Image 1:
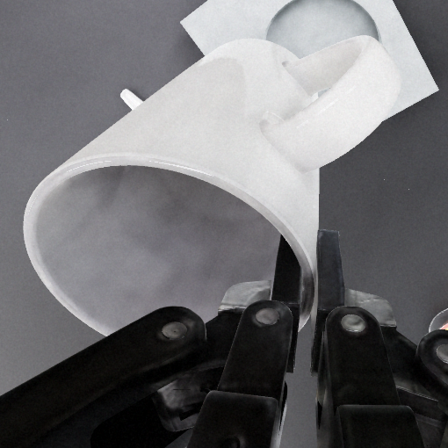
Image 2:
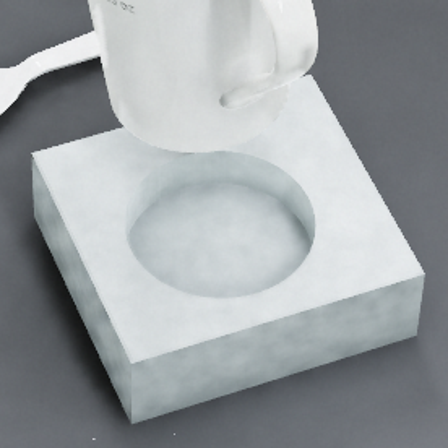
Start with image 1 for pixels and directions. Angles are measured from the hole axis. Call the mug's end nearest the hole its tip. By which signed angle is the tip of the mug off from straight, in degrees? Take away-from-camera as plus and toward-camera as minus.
-5.7°
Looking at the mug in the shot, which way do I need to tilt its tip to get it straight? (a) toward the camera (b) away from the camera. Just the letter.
b
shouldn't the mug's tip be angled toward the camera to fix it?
no
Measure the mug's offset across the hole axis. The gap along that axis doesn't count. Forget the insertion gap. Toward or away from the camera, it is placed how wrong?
Too far away from the camera
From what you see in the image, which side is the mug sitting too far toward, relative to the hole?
The left
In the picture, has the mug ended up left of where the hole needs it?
Yes
